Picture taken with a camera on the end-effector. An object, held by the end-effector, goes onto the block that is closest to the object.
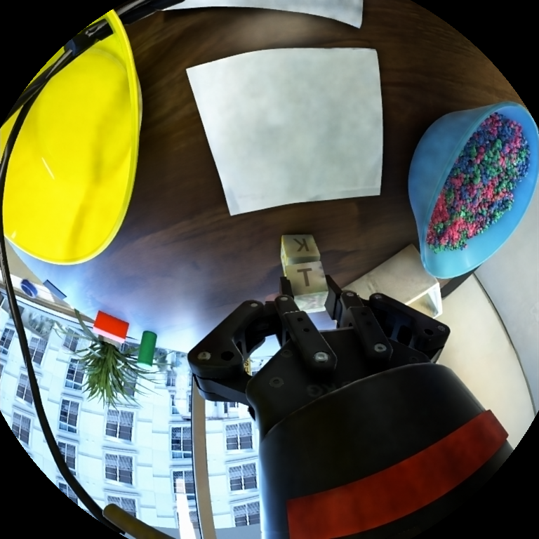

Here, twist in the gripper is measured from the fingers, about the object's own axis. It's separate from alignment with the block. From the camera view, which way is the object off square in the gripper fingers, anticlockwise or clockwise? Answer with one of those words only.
anticlockwise
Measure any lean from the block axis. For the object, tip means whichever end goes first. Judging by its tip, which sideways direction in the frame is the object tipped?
Right
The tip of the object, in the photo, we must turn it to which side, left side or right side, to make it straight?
left
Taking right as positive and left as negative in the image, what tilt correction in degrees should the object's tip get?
-3°
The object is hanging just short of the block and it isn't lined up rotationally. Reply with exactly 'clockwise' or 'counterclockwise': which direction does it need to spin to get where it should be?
clockwise
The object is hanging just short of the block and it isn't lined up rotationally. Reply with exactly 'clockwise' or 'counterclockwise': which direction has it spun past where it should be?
counterclockwise
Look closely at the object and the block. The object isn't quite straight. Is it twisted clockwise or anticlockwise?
anticlockwise
